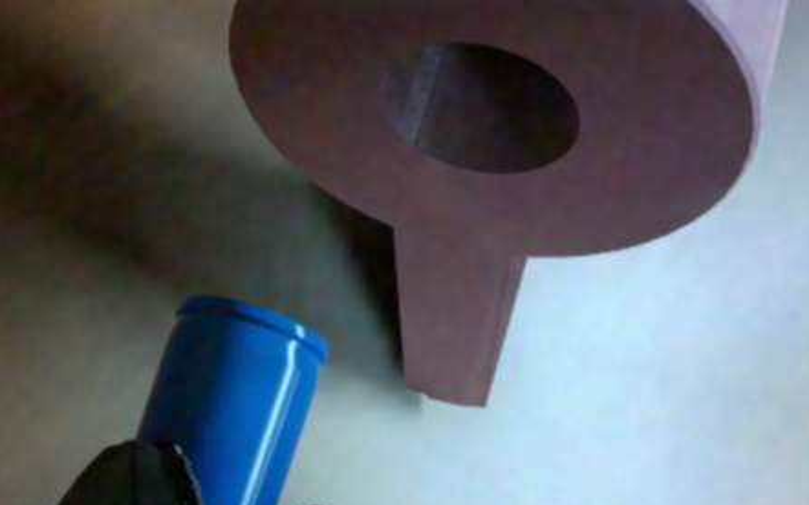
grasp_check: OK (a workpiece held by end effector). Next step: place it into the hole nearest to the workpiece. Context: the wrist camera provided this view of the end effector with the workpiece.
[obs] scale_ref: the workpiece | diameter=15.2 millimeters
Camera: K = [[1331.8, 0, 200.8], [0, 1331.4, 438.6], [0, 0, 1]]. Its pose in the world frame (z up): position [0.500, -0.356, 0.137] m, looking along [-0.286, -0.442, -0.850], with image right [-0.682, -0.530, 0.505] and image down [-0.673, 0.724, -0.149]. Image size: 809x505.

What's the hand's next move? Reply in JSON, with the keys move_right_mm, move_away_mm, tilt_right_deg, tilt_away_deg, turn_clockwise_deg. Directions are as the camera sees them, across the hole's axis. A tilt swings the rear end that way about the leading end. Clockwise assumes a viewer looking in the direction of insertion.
{"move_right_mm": 14.1, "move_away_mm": -4.6, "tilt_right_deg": -1, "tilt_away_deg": -10, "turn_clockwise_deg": 0}
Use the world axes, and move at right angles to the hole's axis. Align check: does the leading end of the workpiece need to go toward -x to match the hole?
yes
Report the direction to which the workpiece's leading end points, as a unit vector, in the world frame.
[0.37, -0.92, 0.15]
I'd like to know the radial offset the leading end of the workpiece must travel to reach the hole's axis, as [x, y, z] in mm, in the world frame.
[-9.7, -2.8, 10.9]
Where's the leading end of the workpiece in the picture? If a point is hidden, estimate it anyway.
[253, 327]
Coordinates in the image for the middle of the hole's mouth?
[477, 112]
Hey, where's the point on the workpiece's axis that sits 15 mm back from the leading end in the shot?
[205, 474]
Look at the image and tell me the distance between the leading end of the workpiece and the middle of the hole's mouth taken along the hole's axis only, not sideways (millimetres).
27.8 mm
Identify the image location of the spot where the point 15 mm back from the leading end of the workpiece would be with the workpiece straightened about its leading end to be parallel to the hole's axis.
[204, 466]
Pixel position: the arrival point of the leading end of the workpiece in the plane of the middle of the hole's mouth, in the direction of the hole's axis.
[335, 97]
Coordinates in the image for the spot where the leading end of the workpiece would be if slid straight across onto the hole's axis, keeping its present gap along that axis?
[403, 353]
